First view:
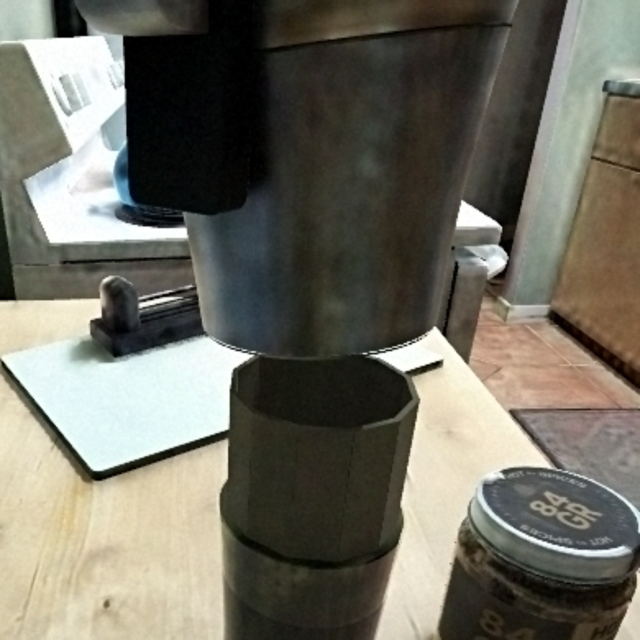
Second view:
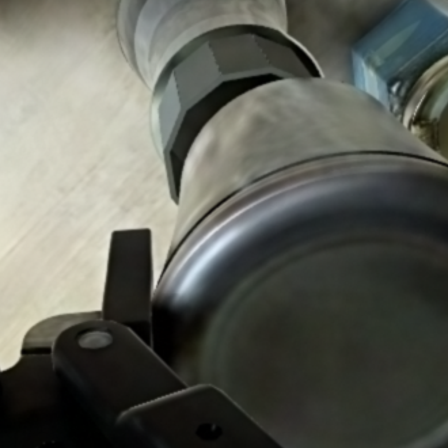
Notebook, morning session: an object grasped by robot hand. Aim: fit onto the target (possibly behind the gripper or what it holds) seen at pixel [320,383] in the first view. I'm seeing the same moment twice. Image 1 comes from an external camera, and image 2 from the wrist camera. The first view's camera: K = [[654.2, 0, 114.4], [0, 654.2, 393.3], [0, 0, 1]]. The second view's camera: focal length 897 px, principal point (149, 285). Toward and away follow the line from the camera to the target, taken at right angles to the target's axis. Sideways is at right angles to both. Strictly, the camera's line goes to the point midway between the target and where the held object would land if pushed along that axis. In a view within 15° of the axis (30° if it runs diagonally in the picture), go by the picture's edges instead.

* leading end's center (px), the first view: (314, 319)
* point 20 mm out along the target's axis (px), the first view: (328, 304)
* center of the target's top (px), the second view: (257, 160)
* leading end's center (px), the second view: (295, 186)
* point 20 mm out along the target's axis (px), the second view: (269, 191)
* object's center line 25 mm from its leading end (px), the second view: (315, 245)
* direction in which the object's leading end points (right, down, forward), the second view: [-0.01, -0.53, 0.84]
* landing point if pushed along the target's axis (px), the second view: (281, 157)
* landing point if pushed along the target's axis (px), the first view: (307, 392)
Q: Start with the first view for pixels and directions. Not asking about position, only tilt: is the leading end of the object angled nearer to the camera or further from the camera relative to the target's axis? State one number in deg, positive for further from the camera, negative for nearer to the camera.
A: -4
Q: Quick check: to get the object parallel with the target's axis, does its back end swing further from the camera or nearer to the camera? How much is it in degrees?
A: 4° nearer
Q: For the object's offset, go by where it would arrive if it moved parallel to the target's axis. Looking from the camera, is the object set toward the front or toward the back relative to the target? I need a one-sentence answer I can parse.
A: It is set toward the front.
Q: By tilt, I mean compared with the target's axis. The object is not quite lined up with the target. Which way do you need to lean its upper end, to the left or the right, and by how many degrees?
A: To the right, 4°
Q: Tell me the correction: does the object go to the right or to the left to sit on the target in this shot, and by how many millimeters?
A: To the right, 3 millimeters
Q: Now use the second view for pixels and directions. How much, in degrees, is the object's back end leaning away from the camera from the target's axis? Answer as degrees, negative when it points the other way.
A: +4
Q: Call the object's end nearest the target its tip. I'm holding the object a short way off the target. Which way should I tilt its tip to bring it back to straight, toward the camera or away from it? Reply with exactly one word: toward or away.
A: away
